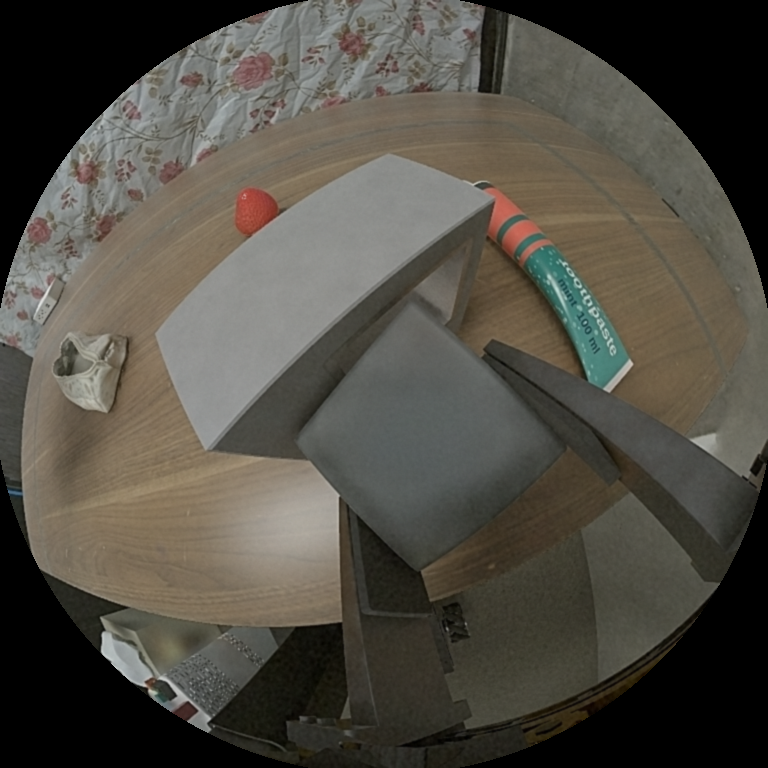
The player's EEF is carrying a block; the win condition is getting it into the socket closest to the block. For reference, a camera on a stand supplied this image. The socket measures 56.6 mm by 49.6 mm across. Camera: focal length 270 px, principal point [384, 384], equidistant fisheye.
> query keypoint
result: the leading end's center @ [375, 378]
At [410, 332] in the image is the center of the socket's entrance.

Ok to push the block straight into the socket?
No. Twist the block 20° clockwise, as seen from its rear end. Shift the block 20.8 mm up in the image and 3.0 mm away from the camera. Then push it straight in.

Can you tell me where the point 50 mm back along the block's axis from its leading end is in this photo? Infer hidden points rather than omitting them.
[477, 479]

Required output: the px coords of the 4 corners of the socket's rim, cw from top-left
[334, 359], [467, 244], [450, 318], [365, 402]

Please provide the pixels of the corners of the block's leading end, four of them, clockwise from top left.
[410, 297], [436, 333], [355, 423], [291, 440]

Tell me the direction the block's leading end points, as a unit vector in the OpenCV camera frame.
[-0.69, -0.68, 0.25]

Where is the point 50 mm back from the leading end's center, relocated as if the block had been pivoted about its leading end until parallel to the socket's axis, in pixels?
[479, 477]

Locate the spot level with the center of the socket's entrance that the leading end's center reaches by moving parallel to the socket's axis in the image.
[370, 373]

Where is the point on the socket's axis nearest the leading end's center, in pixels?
[415, 336]
